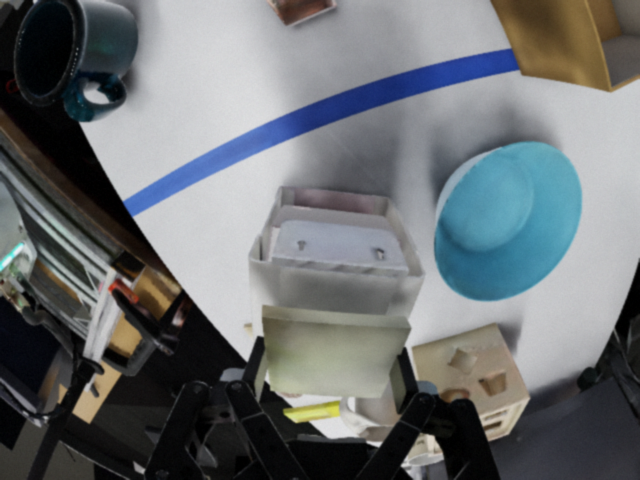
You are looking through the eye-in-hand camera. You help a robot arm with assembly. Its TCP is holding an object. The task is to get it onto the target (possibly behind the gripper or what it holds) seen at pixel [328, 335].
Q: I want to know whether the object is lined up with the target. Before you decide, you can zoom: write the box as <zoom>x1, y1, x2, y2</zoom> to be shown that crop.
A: <zoom>190, 130, 490, 430</zoom>
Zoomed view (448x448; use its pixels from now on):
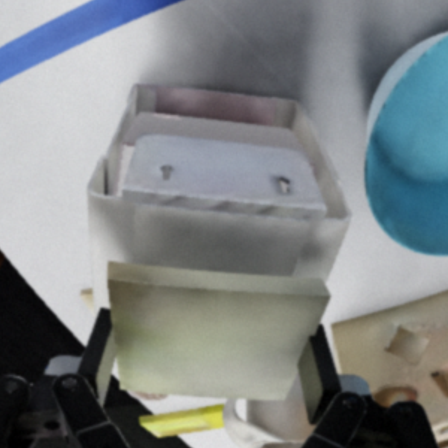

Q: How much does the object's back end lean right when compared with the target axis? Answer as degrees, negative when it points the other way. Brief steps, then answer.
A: Leading end at (208, 335)
10 mm back along its center line: (207, 355)
If it were straight, that would be at (208, 355)
The difference has a component of 0.1 px left
At about 2.51 px/mm, that's 0.1 / 2.51 = 0.0 mm
Its back end leans asin(0.0 / 10) = 0° that way
Answer: 0

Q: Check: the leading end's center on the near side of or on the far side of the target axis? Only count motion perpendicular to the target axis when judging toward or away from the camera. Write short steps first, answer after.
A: Leading end at (208, 335), target at (206, 307)
Gap along the axis ≈ 26.5 mm
Pushed straight on, it lands at (208, 289)
Its miss has a component of 18.1 px to the near side
Scale that way ≈ 1.39 px/mm
Offset = 18.1 / 1.39 = 13.0 mm
Answer: Near side

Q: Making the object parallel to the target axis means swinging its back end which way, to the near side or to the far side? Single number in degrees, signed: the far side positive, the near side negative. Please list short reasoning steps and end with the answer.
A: If it were straight, the object would be seen about 54° from end-on
It's seen about 55° from end-on
Its back end leans 55 - 54 = 1° to the far side, so its leading end points to the near side
Answer: -1

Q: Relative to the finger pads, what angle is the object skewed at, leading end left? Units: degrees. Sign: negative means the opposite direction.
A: 1

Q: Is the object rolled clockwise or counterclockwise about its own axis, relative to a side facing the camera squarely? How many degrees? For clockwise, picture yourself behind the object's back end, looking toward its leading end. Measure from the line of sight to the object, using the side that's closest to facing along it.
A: 4° clockwise

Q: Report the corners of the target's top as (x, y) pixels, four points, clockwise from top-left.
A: (132, 204), (311, 222), (256, 373), (130, 363)

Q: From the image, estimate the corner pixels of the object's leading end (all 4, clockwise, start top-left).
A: (107, 260), (324, 272), (279, 384), (120, 376)

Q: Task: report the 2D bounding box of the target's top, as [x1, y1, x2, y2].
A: [130, 204, 311, 373]

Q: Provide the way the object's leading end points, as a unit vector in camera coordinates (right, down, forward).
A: [0.03, -0.54, 0.84]
